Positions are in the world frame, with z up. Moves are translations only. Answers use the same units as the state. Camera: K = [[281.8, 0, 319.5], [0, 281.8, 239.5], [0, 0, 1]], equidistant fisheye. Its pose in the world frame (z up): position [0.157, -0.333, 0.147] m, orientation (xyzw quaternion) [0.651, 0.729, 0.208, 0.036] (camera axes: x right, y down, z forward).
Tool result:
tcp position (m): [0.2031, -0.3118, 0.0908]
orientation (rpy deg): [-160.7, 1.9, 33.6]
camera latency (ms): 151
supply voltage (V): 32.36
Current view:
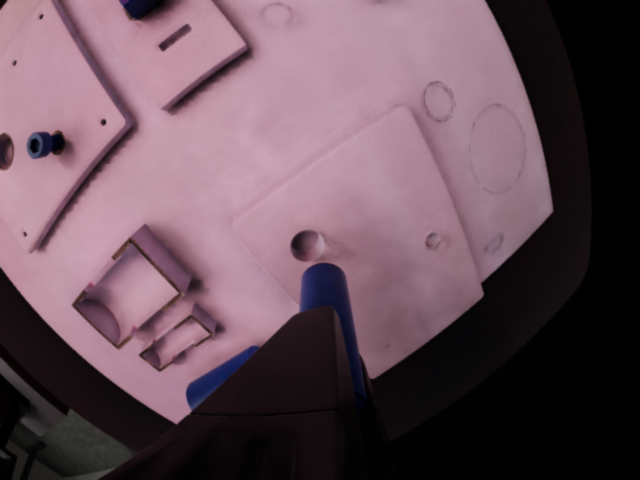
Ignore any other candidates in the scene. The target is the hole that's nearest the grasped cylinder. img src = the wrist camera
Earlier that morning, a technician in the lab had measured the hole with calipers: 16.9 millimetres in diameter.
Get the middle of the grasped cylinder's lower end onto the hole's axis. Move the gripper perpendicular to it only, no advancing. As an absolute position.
[0.2075, -0.3088, 0.0908]

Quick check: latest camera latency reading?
151 ms
